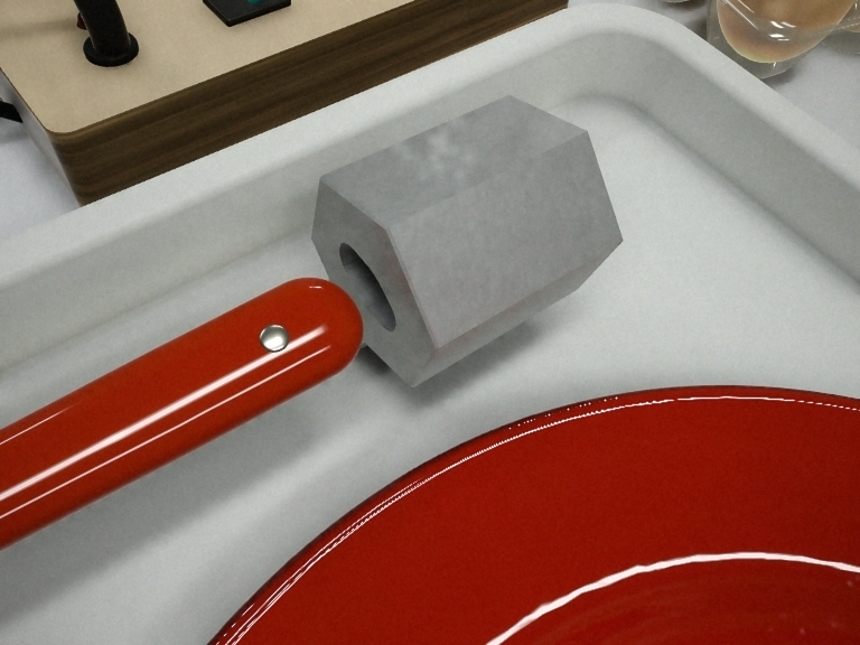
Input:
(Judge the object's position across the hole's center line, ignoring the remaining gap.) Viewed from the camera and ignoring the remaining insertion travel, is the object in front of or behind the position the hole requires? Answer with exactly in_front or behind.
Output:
in_front

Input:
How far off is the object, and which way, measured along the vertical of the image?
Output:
2 mm toward the bottom

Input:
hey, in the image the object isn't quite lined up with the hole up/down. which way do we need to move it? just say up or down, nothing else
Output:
up

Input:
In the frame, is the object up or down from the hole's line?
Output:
It's down from the line in the frame.
